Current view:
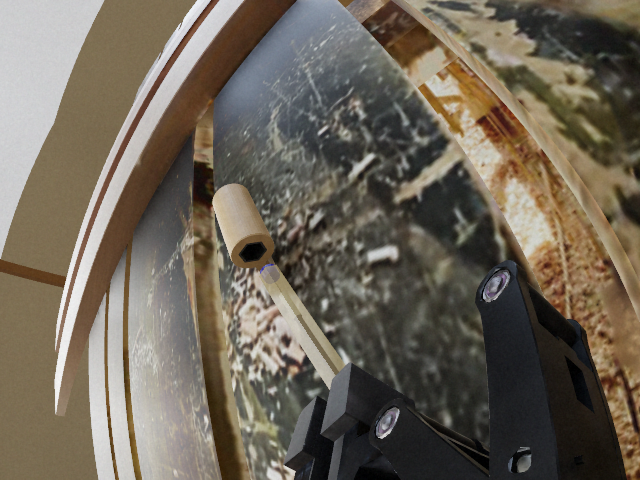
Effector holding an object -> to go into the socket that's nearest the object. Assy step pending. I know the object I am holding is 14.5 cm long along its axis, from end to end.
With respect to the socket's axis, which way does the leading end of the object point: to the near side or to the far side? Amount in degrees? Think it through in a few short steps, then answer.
If it were straight, the object would be seen about 51° from end-on
It's seen about 48° from end-on
Its tail end leans 51 - 48 = 3° to the near side, so its leading end points to the far side
Answer: Far side, 3°
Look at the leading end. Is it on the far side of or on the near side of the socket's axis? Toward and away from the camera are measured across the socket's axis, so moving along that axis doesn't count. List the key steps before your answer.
Leading end at (267, 269), socket at (253, 252)
Gap along the axis ≈ 15.5 mm
Pushed straight in, it lands at (253, 239)
Its miss has a component of 11.4 px to the near side
Scale that way ≈ 1.88 px/mm
Offset = 11.4 / 1.88 = 6.1 mm
Answer: Near side
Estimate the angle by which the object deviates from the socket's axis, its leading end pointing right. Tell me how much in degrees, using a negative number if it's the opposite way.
-5
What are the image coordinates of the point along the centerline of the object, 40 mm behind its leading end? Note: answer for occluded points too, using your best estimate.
(330, 366)
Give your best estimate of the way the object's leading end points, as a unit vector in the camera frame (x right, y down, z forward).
[-0.50, -0.57, 0.66]
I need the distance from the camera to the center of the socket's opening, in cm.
12.2 cm
